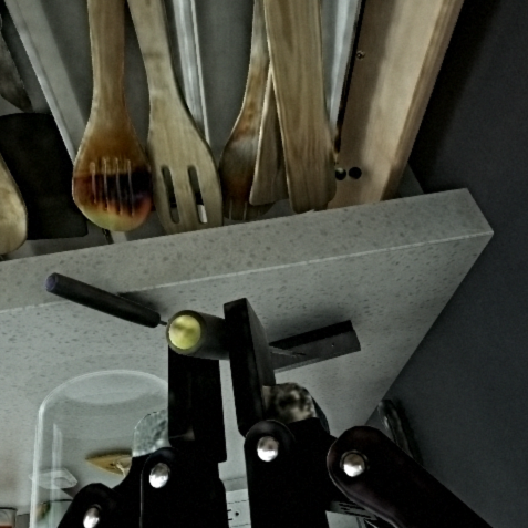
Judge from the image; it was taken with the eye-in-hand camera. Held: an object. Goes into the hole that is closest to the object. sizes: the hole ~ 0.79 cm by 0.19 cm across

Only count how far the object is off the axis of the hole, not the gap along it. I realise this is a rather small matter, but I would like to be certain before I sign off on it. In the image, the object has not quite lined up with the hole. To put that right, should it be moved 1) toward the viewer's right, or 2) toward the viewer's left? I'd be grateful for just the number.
2
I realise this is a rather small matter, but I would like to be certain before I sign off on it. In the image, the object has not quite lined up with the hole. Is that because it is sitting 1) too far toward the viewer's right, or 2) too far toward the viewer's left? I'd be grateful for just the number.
1
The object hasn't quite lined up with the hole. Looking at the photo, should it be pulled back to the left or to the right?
It should be pulled back to the left.
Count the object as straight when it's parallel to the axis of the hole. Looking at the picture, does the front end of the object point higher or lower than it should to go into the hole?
higher
